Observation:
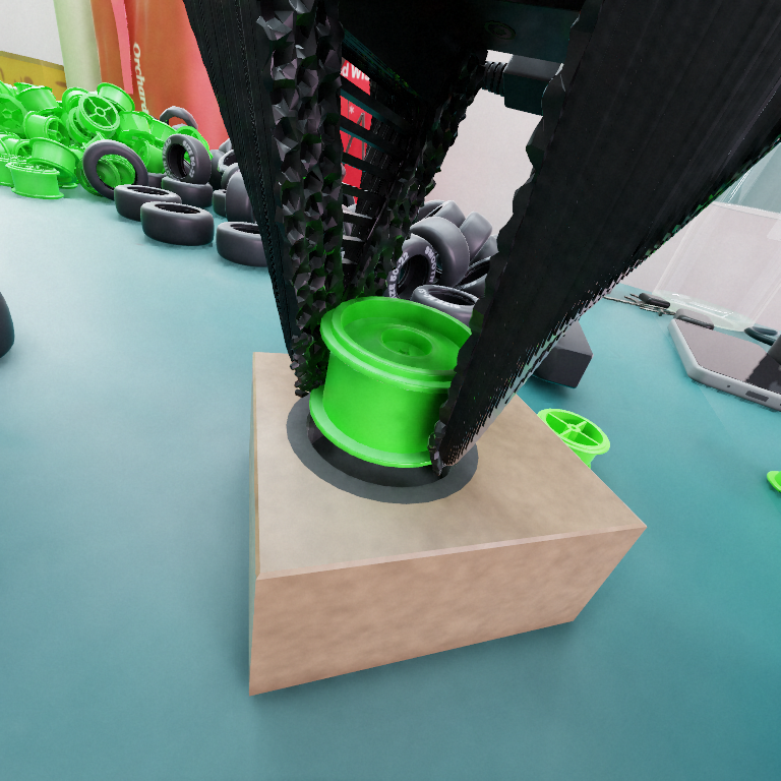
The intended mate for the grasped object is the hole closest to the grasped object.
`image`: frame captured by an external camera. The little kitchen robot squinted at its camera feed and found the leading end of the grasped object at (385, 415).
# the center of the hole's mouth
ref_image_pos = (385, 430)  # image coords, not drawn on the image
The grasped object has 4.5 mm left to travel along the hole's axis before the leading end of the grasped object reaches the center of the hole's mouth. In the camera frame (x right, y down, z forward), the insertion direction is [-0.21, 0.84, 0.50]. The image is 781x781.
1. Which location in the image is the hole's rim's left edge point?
(309, 411)

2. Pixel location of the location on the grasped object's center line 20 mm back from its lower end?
(408, 338)

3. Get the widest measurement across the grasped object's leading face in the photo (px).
153 px

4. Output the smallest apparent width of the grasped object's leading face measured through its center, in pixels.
94 px

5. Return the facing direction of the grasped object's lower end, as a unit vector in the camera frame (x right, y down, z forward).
[-0.23, 0.80, 0.56]

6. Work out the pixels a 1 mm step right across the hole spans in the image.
4.3

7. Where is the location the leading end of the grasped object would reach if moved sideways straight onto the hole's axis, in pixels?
(388, 414)

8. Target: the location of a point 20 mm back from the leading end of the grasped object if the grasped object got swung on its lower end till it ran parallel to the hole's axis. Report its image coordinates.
(405, 334)

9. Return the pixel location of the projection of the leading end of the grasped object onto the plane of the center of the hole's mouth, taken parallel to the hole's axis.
(381, 431)

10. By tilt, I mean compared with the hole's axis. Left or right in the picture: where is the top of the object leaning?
Right

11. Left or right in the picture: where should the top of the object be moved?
Left

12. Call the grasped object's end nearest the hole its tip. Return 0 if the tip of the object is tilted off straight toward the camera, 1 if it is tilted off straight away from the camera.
1

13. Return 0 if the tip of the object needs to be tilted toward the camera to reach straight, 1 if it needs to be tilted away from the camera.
0

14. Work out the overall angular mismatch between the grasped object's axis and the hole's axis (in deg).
4°
